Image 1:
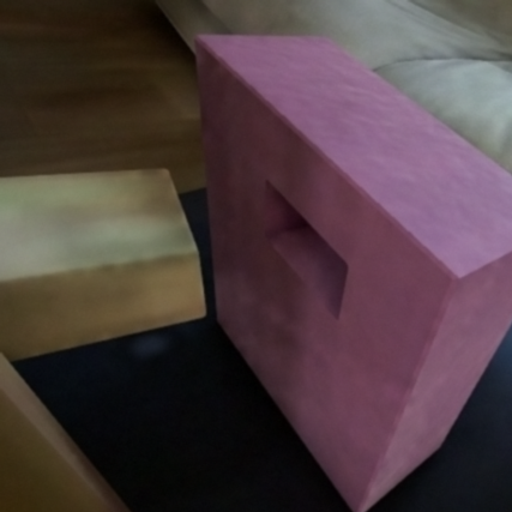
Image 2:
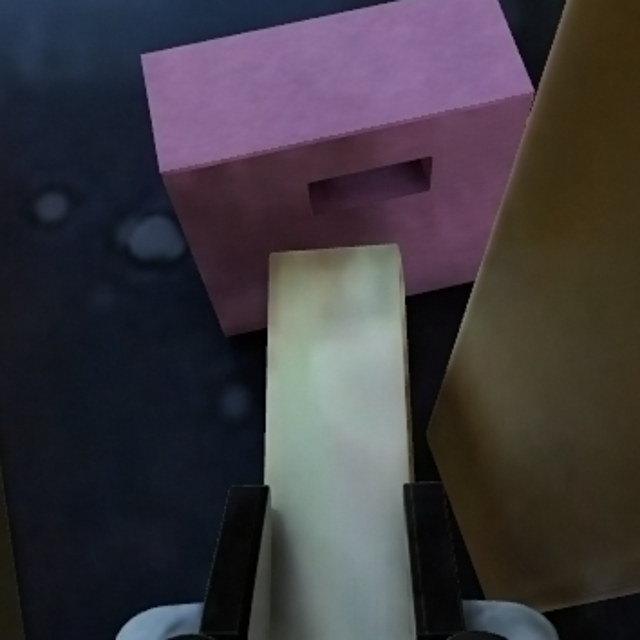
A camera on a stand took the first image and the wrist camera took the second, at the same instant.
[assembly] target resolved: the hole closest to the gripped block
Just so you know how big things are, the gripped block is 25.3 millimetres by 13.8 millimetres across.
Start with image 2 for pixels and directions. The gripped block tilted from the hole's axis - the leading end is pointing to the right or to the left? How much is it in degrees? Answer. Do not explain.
12.0° right
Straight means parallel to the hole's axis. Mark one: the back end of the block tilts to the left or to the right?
left
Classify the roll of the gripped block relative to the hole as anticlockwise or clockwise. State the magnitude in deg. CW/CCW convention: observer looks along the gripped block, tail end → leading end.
5.5° anticlockwise
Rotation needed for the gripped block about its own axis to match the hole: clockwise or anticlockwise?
clockwise
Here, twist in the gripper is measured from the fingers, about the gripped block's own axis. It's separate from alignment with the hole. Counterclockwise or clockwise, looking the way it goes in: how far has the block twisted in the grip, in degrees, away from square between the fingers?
counterclockwise, 5.9 degrees
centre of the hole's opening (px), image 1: (301, 249)
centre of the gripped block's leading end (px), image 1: (186, 239)
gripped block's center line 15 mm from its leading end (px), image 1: (71, 255)
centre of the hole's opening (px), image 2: (370, 187)
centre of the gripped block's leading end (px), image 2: (337, 262)
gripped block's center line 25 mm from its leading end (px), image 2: (339, 382)
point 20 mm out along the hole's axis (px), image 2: (395, 272)
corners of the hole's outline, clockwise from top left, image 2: (307, 183), (432, 155), (429, 190), (312, 216)
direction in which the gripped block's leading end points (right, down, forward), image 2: [0.00, -0.88, 0.48]
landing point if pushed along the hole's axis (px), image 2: (321, 198)
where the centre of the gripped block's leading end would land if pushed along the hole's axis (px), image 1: (271, 216)
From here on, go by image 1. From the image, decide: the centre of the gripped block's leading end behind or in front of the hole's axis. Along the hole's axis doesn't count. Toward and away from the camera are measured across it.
behind
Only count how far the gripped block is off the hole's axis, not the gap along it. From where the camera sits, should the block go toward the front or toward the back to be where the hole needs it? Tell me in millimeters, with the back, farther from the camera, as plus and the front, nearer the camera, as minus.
-7.5 mm
